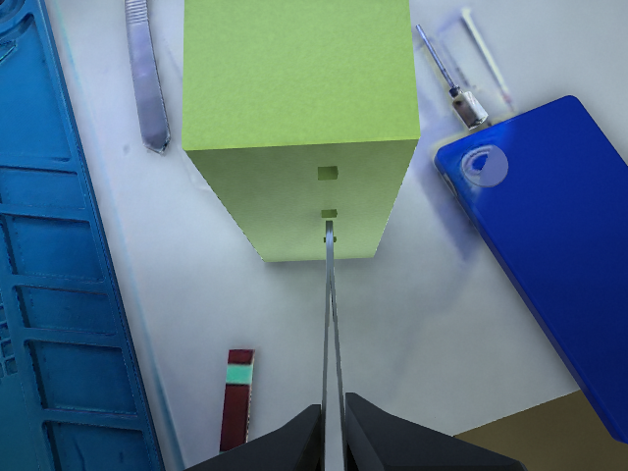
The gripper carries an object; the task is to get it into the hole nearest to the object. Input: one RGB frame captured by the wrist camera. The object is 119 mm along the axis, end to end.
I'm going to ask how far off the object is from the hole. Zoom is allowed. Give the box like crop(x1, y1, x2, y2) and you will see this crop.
crop(220, 180, 390, 350)
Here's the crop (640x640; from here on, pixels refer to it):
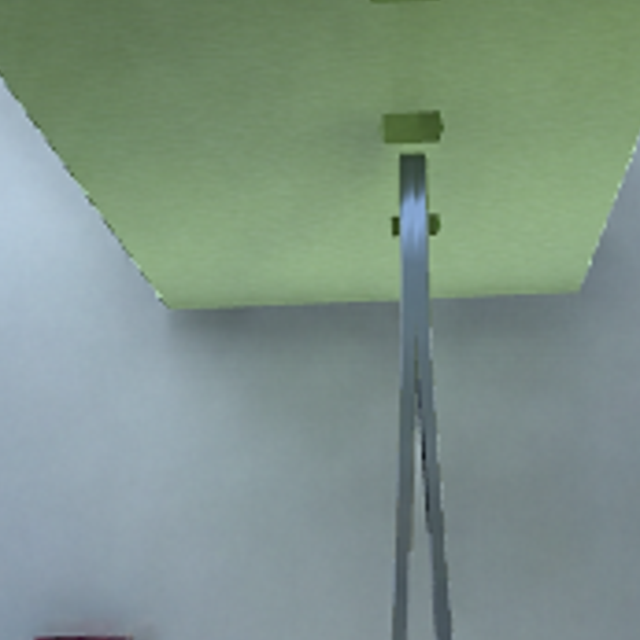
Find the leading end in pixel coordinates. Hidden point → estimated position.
(412, 159)
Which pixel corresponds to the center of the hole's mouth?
(411, 128)
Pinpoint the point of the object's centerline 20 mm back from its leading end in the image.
(417, 395)
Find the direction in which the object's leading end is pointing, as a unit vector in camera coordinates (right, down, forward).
[-0.01, -0.94, 0.35]
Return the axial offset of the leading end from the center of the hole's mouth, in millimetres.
3
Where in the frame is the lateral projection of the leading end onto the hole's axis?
(412, 164)
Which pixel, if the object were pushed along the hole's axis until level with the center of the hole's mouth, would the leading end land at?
(410, 122)
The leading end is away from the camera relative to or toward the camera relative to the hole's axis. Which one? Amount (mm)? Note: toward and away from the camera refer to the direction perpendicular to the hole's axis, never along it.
2 mm toward
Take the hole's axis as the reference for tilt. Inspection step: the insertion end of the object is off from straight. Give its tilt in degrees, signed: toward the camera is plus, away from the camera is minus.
-7.6°
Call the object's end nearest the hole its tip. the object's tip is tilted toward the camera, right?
no
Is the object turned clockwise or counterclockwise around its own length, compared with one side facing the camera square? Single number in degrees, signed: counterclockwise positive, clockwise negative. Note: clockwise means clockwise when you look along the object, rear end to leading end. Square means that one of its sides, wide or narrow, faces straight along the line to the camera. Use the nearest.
0.1
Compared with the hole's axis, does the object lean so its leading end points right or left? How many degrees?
1.2 degrees right
